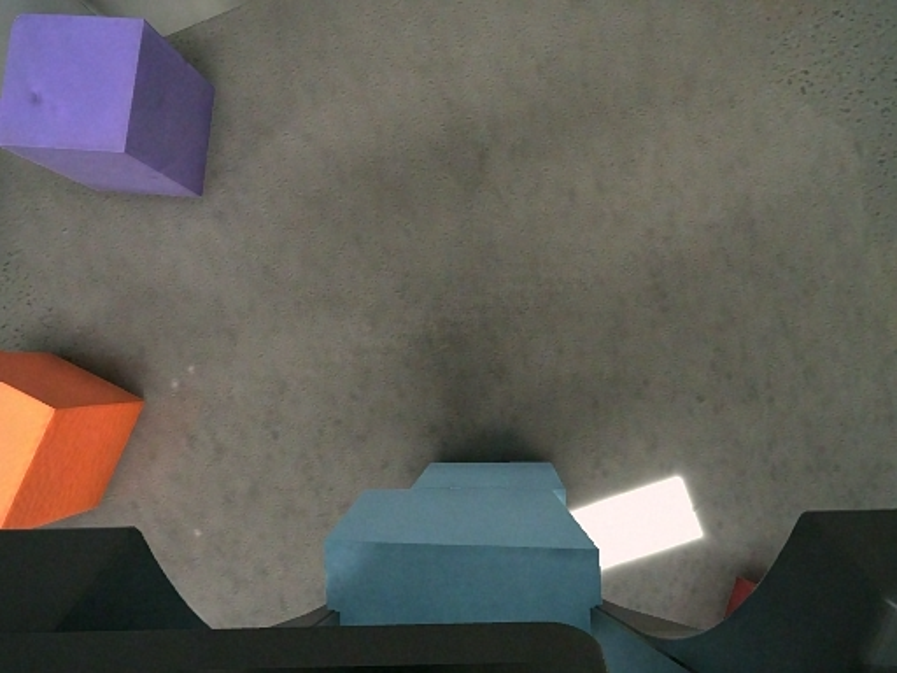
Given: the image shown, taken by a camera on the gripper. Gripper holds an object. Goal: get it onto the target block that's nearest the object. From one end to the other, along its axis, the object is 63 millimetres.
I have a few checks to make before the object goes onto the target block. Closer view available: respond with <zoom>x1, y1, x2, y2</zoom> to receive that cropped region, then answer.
<zoom>320, 243, 750, 673</zoom>
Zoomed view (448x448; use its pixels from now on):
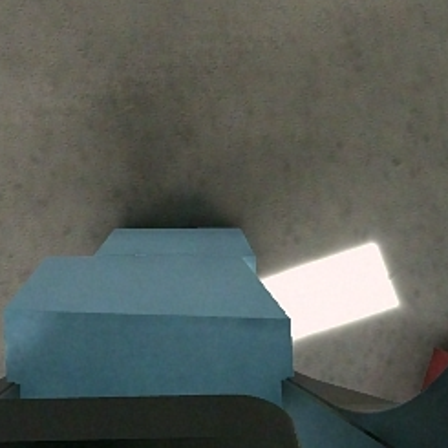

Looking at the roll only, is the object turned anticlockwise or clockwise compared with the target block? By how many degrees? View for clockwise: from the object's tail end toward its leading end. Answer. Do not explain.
0°

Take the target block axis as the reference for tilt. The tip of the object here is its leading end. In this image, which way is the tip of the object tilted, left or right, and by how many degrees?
Left, 5 degrees

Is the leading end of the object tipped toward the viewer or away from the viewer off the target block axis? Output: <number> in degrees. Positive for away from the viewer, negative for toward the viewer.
2

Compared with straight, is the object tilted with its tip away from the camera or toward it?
It's tilted with its tip away from the camera.

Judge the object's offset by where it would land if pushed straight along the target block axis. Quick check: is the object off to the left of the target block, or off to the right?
It's off to the left.

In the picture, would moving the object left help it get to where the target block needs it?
No

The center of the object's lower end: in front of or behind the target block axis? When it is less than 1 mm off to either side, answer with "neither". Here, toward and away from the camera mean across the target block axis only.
in front

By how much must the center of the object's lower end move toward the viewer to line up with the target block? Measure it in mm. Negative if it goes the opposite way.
-8

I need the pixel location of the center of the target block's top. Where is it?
[176, 344]

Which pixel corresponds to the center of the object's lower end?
[145, 352]

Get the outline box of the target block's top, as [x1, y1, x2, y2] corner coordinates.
[93, 252, 263, 438]

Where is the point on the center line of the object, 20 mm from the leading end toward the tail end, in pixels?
[145, 378]

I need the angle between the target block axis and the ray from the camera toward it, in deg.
20

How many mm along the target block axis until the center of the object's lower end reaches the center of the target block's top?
32 mm

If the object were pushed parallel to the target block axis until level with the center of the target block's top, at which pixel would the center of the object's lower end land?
[151, 318]
